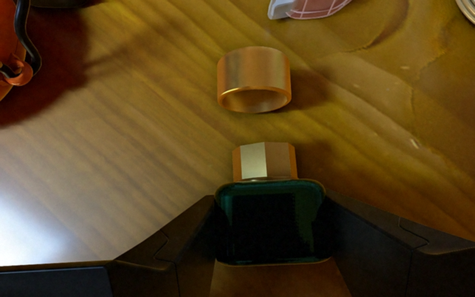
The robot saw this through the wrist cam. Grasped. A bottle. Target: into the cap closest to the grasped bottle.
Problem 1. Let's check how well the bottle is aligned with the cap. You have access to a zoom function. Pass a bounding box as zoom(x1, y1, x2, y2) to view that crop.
zoom(150, 10, 410, 270)
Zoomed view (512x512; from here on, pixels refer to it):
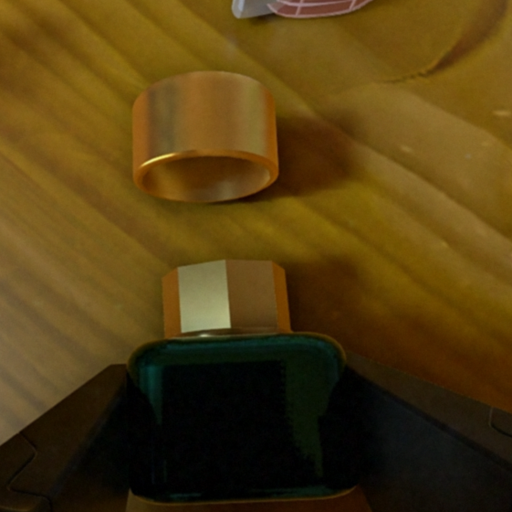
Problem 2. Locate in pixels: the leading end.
[222, 272]
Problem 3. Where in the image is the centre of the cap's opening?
[205, 181]
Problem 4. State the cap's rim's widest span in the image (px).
128
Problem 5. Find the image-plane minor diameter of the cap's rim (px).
44
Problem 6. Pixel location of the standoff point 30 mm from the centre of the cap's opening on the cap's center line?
[209, 323]
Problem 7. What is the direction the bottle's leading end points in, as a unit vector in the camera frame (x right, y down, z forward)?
[-0.04, -0.97, 0.24]
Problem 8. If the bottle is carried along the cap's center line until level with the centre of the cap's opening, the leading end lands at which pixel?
[219, 185]
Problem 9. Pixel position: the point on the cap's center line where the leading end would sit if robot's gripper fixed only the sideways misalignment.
[208, 270]
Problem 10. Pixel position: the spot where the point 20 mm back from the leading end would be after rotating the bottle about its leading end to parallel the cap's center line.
[226, 369]
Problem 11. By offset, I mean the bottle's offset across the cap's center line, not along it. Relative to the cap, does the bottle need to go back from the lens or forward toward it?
Forward toward the lens, 3 mm.
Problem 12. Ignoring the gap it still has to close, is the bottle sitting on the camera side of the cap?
No
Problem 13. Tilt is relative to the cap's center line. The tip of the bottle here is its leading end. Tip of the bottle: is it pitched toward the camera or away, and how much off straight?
Away, 3°
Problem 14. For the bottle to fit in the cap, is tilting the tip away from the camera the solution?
No
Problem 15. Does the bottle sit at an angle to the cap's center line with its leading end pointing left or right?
left
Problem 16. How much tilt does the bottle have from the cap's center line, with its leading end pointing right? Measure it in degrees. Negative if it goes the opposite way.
-2
